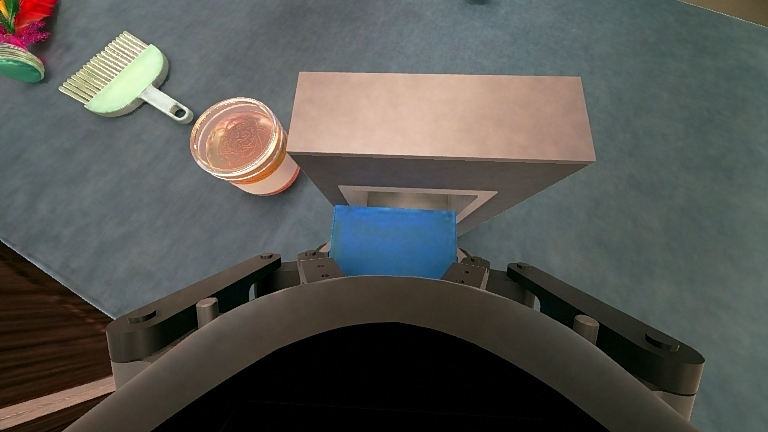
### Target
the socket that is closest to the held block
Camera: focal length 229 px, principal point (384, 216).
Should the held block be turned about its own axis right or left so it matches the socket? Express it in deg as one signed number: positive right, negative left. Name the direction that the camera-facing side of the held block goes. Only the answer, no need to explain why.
-1

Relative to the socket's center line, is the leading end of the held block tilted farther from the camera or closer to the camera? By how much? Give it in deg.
1° farther

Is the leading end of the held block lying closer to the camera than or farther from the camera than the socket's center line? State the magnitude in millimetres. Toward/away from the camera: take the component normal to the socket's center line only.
Unclear from this view: somewhere between 7 mm closer and 4 mm farther. I'd look again from closer, or from another side.

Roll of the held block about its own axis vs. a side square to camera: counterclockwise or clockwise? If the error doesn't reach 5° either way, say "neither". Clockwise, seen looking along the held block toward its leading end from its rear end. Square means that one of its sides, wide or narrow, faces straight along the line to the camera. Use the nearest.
neither

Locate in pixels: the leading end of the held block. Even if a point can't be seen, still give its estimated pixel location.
(393, 222)

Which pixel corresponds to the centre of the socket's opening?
(410, 209)

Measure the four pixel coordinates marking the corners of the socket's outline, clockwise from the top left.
(352, 190), (479, 195), (448, 222), (366, 219)

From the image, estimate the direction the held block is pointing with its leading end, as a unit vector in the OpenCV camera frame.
[0.06, -0.96, 0.26]

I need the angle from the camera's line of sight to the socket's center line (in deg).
74

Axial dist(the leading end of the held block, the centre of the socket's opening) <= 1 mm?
No

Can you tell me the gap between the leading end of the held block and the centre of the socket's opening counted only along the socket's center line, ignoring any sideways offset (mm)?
10

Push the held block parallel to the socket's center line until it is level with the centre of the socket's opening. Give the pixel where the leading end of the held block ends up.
(394, 207)

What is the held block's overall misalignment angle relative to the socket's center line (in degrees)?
1
